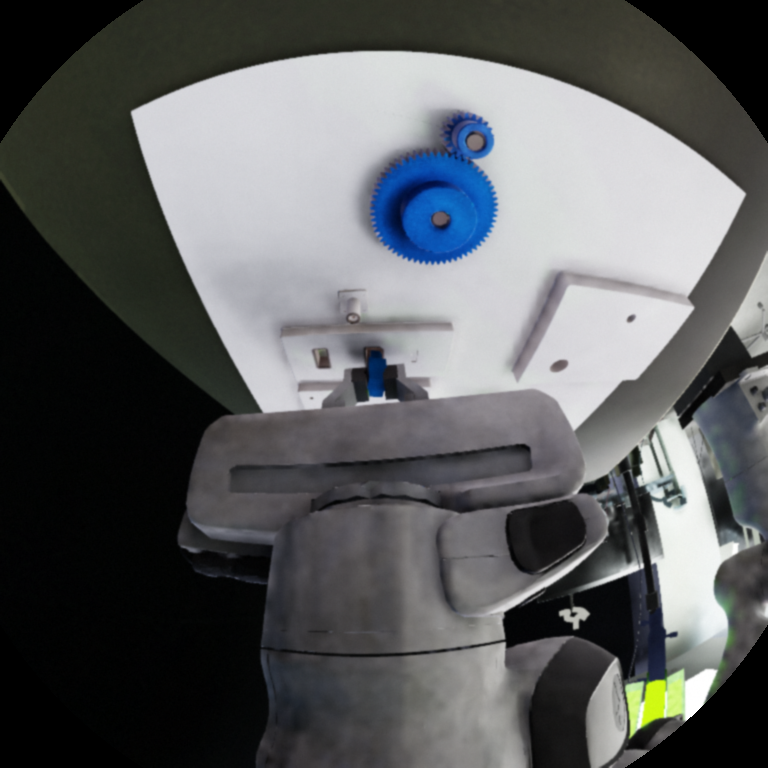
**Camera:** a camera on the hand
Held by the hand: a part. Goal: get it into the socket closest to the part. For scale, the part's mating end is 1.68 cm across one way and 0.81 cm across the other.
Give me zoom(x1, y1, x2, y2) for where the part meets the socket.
zoom(330, 310, 430, 410)
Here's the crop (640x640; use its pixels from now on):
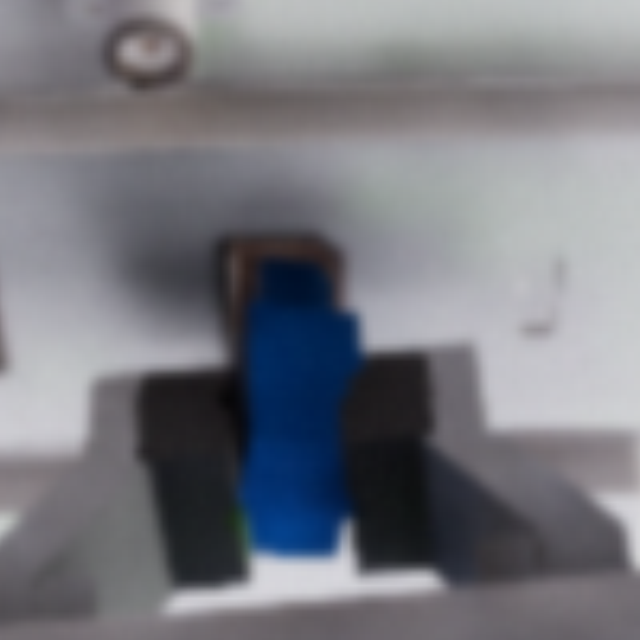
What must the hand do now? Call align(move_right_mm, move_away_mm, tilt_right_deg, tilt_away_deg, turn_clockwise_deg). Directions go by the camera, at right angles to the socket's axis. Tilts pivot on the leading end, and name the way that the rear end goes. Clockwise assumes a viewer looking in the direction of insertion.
align(0.0, -0.6, -1, 0, -11)
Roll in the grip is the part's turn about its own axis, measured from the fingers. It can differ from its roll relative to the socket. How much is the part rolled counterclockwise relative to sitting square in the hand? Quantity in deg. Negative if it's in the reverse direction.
-15
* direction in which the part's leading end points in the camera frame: [-0.06, -0.82, 0.57]
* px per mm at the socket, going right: 9.1
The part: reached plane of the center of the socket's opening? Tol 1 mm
yes
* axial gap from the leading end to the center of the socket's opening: 0 mm
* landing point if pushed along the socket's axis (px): [283, 305]
